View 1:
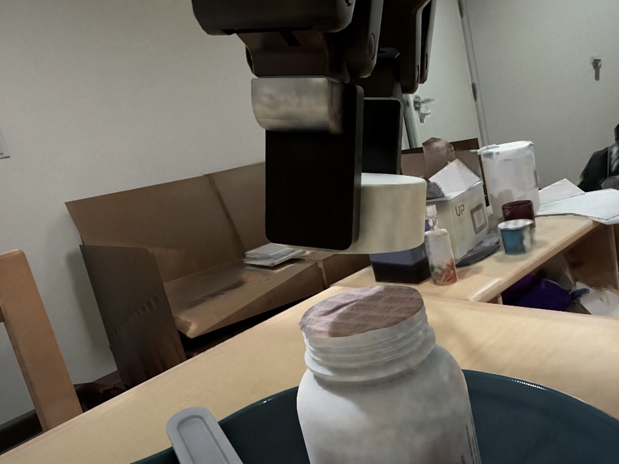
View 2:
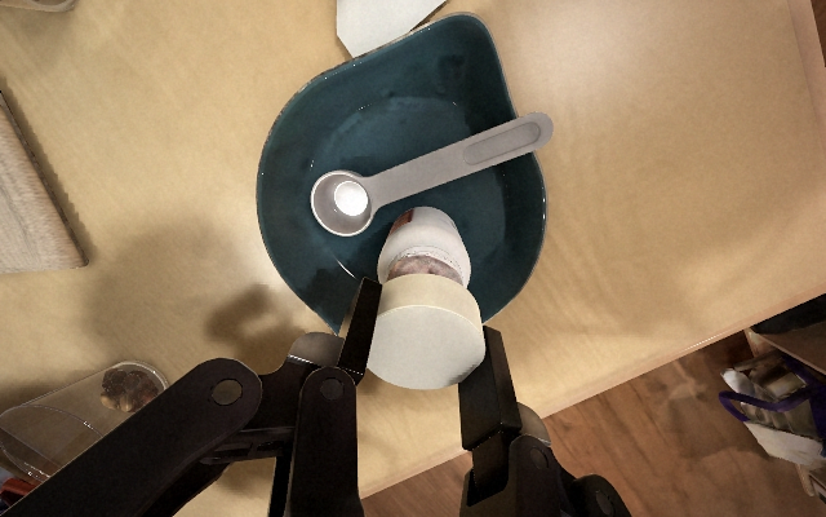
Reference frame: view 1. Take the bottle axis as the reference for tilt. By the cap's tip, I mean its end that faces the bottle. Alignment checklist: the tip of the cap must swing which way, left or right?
right
